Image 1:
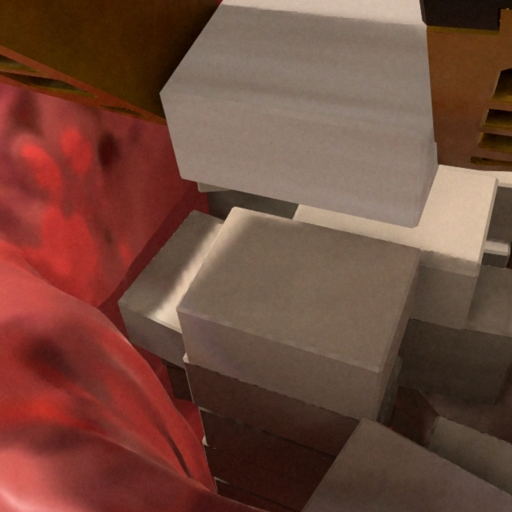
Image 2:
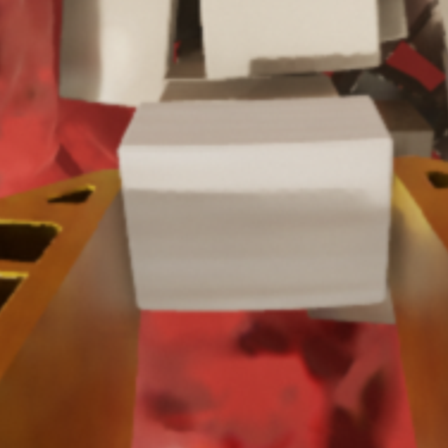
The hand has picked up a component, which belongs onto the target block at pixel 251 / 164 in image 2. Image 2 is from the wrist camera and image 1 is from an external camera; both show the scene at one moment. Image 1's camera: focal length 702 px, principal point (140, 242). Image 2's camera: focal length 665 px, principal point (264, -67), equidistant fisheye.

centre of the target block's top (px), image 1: (298, 277)
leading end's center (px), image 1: (319, 141)
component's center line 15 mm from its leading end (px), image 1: (316, 61)
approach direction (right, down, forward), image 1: [0.17, 0.67, 0.72]
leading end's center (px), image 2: (257, 178)
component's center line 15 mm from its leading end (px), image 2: (258, 226)
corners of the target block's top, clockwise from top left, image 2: (154, 101), (341, 93), (342, 220), (165, 228)
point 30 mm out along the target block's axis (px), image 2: (253, 234)
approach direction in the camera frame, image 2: [-0.03, -0.03, 1.00]
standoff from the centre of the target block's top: 24.7 mm
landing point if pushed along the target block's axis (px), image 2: (254, 129)
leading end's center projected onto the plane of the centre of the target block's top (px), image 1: (317, 248)

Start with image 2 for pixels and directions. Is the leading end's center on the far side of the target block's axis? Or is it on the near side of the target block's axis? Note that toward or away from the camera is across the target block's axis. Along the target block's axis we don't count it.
near side

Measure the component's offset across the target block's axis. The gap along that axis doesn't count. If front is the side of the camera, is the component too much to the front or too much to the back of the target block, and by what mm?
Too much to the front, 7.5 mm.

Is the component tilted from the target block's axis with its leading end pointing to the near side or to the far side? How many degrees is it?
near side, 4 degrees

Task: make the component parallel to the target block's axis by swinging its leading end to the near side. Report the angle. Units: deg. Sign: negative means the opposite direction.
-4

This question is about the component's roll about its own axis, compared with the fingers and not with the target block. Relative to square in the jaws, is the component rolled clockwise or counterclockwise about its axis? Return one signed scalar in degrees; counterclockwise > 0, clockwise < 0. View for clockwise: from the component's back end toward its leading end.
-1

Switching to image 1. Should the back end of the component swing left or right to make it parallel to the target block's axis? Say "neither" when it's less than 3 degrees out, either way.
neither
